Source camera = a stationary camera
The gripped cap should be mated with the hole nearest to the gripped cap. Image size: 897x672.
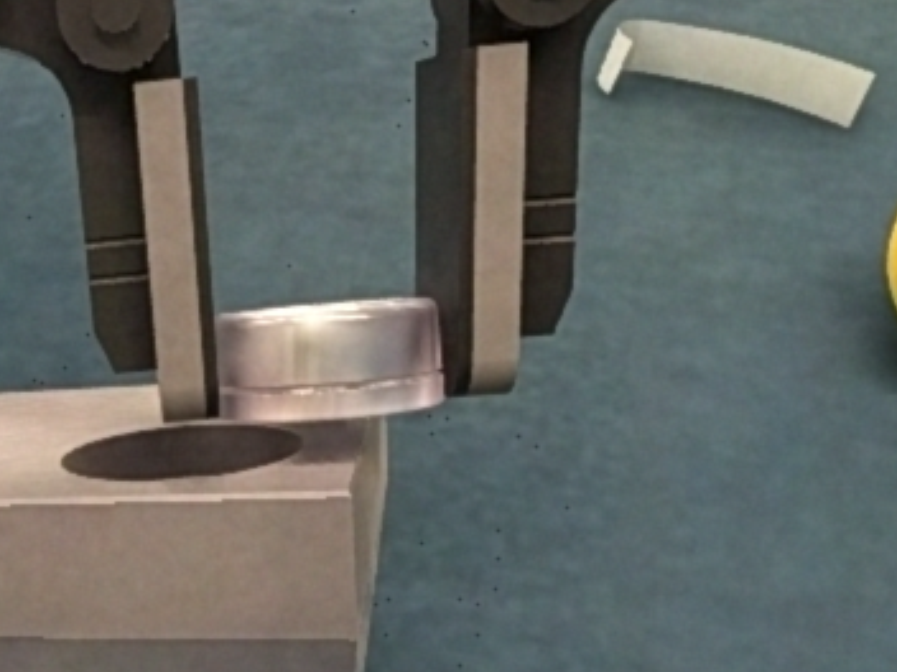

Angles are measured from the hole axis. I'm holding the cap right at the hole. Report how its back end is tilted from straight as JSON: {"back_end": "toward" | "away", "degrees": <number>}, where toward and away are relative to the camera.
{"back_end": "away", "degrees": 6}
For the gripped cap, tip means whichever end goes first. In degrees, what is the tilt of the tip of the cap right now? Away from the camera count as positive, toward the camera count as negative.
-6°
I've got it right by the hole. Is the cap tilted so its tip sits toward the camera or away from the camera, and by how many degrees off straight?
Tip toward the camera, 6°
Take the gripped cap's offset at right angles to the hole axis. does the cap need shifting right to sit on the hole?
no
